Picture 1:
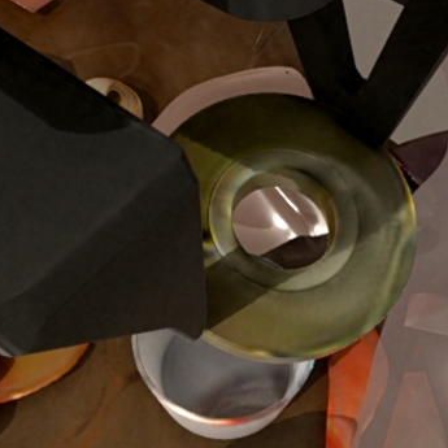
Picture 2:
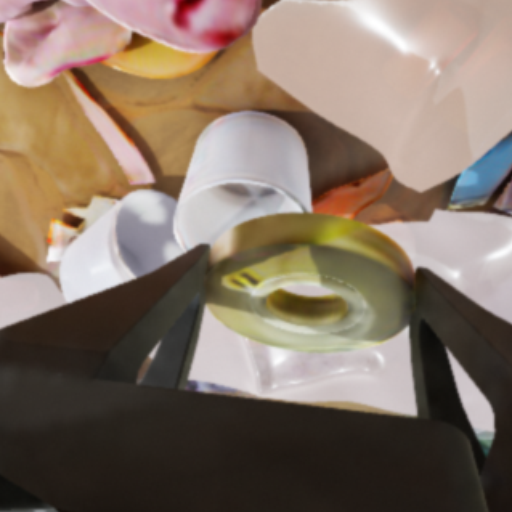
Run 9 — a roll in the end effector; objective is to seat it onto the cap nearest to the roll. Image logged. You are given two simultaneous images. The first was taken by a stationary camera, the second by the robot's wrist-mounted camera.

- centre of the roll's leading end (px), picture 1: (279,234)
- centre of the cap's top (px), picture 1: (227,332)
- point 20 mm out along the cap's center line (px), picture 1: (228,301)
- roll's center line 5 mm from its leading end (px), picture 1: (282,226)
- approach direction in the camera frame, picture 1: [-0.16, 0.33, 0.93]
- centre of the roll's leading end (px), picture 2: (309,275)
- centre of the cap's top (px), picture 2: (243,232)
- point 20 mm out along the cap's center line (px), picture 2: (237,284)
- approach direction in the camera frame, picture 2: [0.04, -0.64, 0.77]
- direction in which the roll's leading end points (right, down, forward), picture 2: [0.11, -0.73, 0.68]
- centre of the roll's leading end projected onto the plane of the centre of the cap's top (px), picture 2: (308,229)
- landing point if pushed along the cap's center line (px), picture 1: (272,267)
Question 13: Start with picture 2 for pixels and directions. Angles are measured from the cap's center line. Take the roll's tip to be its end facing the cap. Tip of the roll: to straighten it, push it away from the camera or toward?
Away
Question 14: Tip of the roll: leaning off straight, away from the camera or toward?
Toward
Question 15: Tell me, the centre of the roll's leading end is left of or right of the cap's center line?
right
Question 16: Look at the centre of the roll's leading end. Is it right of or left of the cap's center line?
right
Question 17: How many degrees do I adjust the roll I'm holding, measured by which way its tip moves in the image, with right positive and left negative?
-4°
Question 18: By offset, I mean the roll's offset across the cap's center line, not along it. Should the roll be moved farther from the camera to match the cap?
Yes
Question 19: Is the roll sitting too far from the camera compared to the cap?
No
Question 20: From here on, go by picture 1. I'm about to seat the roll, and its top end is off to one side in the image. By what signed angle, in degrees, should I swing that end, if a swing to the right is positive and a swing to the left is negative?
-4°
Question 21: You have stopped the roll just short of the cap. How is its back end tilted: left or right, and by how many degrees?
Right, 4°
